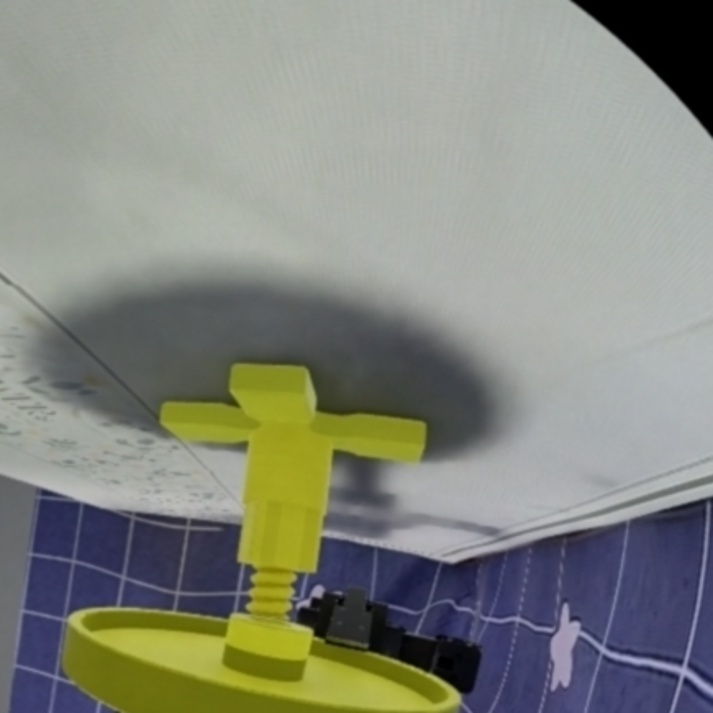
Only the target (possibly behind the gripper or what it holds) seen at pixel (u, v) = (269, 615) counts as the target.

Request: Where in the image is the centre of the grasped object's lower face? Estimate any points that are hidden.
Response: (272, 622)
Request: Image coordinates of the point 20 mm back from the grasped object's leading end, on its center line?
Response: (263, 662)
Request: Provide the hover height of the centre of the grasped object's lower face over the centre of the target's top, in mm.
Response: 2.8
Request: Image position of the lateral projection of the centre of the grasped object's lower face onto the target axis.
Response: (268, 621)
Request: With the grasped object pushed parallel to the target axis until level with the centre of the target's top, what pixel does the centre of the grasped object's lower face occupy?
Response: (273, 616)
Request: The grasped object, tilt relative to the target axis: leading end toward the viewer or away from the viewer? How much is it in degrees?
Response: 1 degree toward
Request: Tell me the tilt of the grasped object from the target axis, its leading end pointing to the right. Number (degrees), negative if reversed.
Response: +2
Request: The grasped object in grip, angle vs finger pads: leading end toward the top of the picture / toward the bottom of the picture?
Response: up
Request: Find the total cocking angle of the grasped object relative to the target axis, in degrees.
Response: 2
